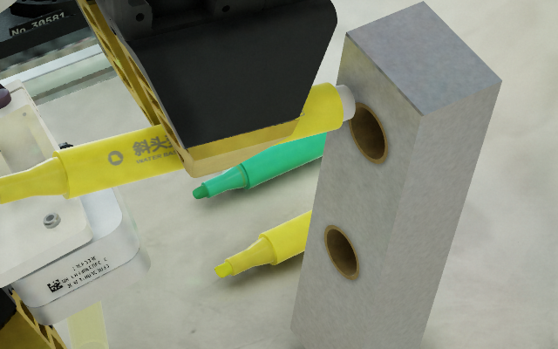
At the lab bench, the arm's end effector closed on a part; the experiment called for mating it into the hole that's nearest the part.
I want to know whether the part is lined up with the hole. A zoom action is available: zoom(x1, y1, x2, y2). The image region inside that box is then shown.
zoom(270, 20, 450, 200)
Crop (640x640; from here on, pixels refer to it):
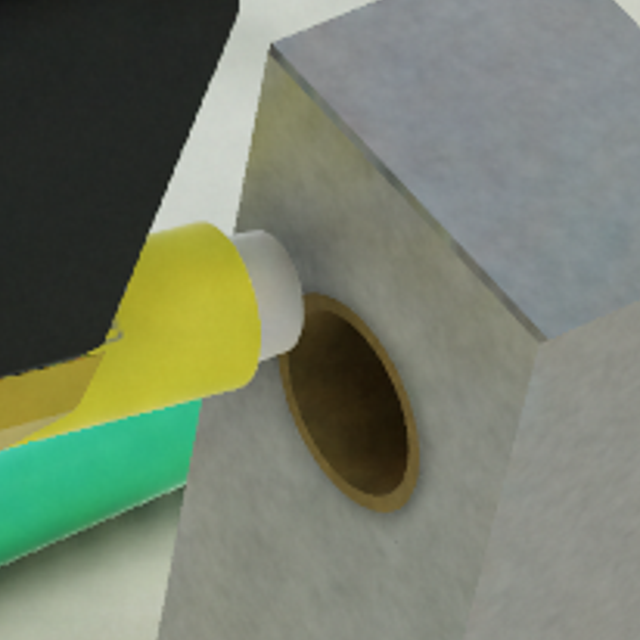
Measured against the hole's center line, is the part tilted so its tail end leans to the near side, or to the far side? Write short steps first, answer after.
Leading end at [275, 290]
10 mm back along its center line: [177, 315]
If it were straight, that would be at [185, 328]
The difference has a component of 2.8 px to the far side
At about 5.21 px/mm, that's 2.8 / 5.21 = 0.5 mm
Its tail end leans asin(0.5 / 10) = 3° that way, so its leading end points to the near side
Answer: Far side
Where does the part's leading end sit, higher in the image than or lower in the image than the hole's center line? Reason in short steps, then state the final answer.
Leading end at [275, 290], hole at [347, 403]
Gap along the axis ≈ 2.1 mm
Pushed straight in, it lands at [294, 281]
Its miss has a component of 132.4 px toward the top of the picture
Scale that way ≈ 11.02 px/mm
Offset = 132.4 / 11.02 = 12.0 mm
Answer: Higher
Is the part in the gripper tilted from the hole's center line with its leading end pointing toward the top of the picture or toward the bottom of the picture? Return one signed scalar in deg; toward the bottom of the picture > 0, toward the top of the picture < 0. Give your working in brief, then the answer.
Leading end at [275, 290]
10 mm back along its center line: [177, 315]
If it were straight, that would be at [185, 328]
The difference has a component of 15.7 px toward the top of the picture
At about 11.14 px/mm, that's 15.7 / 11.14 = 1.4 mm
Its tail end leans asin(1.4 / 10) = 8° that way, so its leading end points toward the bottom of the picture
Answer: 8
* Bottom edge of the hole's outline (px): [387, 494]
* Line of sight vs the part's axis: 65°
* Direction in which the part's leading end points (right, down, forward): [0.89, -0.24, 0.38]
